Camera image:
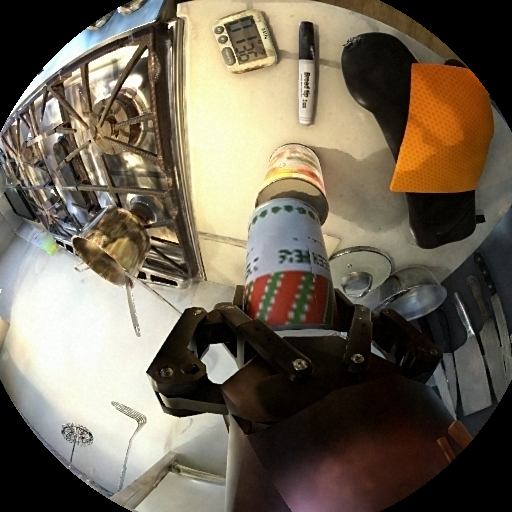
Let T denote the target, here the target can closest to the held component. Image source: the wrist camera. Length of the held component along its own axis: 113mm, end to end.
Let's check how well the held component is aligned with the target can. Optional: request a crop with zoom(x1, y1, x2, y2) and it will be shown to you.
zoom(150, 140, 440, 430)
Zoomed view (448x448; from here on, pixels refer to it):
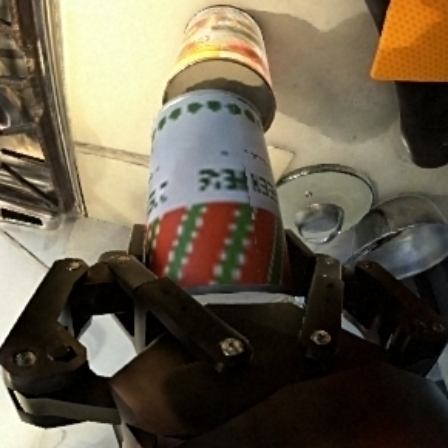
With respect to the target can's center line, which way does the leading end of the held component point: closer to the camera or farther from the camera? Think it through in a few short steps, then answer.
Leading end at (206, 133)
50 mm back along its center line: (212, 197)
If it were straight, that would be at (198, 192)
The difference has a component of 4.4 px farther from the camera
At about 1.07 px/mm, that's 4.4 / 1.07 = 4.1 mm
Its tail end leans asin(4.1 / 50) = 5° that way, so its leading end points closer to the camera
Answer: closer
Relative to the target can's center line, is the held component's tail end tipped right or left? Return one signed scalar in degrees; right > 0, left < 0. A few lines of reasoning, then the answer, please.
Leading end at (206, 133)
50 mm back along its center line: (212, 197)
If it were straight, that would be at (198, 192)
The difference has a component of 13.9 px right
At about 1.78 px/mm, that's 13.9 / 1.78 = 7.8 mm
Its tail end leans asin(7.8 / 50) = 9° that way, so its leading end points left
Answer: 9
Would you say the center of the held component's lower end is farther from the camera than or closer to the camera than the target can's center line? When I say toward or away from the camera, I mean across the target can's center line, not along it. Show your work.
Leading end at (206, 133), target can at (218, 109)
Gap along the axis ≈ 8.1 mm
Pushed straight on, it lands at (207, 125)
Its miss has a component of 17.0 px farther from the camera
Scale that way ≈ 1.17 px/mm
Offset = 17.0 / 1.17 = 14.5 mm
Answer: farther
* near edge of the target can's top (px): (224, 58)
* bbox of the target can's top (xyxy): [162, 58, 276, 150]
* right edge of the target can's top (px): (275, 117)
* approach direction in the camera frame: [0.18, -0.76, 0.62]
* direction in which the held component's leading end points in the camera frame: [0.03, -0.82, 0.57]
